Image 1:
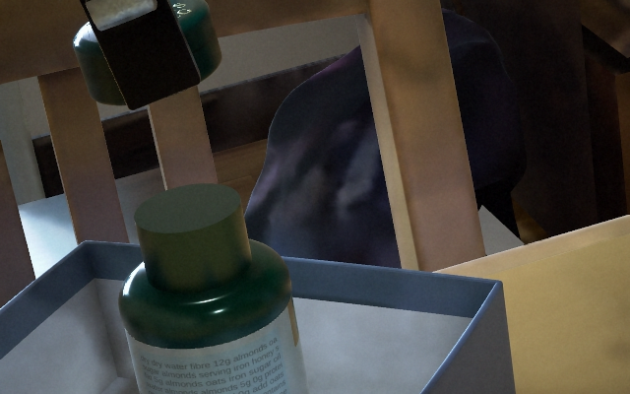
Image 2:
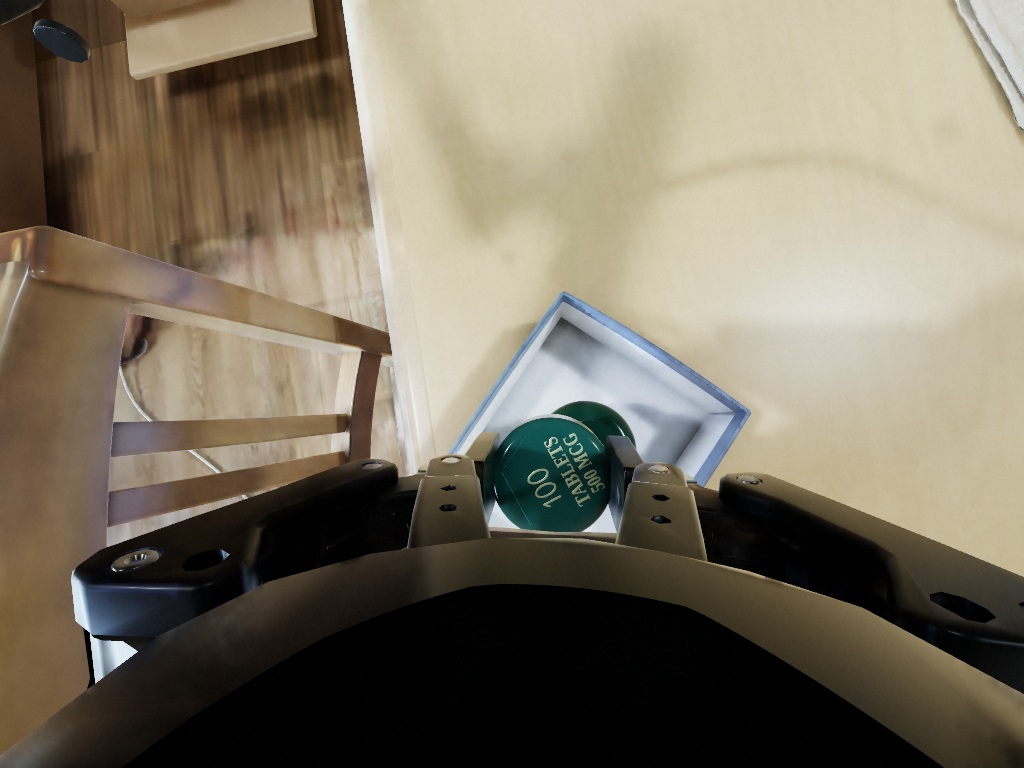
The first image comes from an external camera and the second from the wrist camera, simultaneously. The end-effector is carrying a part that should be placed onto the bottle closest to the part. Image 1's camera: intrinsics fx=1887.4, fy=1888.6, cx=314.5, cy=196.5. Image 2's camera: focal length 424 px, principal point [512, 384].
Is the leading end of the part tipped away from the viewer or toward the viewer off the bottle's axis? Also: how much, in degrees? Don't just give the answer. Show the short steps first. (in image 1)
If it were straight, the part would be seen about 69° from end-on
It's seen about 70° from end-on
Its rear end leans 70 - 69 = 1° away from the viewer, so its leading end points toward the viewer
=> toward, 1°
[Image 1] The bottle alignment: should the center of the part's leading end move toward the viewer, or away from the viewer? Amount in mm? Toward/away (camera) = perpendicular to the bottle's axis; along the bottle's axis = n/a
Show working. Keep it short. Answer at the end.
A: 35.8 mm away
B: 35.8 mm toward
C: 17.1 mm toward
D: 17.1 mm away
Leading end at [156, 76], bottle at [187, 207]
Gap along the axis ≈ 34.7 mm
Pushed straight on, it lands at [178, 184]
Its miss has a component of 24.6 px away from the viewer
Scale that way ≈ 1.44 px/mm
Offset = 24.6 / 1.44 = 17.1 mm
=> C
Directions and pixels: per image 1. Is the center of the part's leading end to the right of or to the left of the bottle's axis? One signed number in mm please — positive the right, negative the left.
-1.1
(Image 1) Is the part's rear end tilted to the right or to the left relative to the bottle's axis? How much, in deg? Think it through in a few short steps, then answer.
Leading end at [156, 76]
10 mm back along its center line: [146, 44]
If it were straight, that would be at [149, 43]
The difference has a component of 3.2 px to the left
At about 3.53 px/mm, that's 3.2 / 3.53 = 0.9 mm
Its rear end leans asin(0.9 / 10) = 5° that way, so its leading end points to the right
=> left, 5°
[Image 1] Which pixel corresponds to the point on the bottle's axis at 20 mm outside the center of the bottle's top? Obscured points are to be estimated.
[174, 144]
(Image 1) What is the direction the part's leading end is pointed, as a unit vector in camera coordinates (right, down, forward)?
[0.24, 0.88, 0.42]
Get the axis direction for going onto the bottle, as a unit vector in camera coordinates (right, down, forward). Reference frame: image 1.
[0.15, 0.89, 0.43]
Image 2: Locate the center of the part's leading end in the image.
[551, 467]
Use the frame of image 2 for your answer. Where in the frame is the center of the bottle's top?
[590, 455]
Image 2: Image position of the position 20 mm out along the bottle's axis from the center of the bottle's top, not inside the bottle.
[595, 460]
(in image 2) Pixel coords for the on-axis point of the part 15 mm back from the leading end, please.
[551, 477]
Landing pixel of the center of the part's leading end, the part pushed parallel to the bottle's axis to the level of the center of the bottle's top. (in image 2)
[551, 458]
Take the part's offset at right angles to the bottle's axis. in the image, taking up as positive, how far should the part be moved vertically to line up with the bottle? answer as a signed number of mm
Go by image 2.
+1.2 mm
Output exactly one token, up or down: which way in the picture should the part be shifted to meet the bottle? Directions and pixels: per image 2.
up
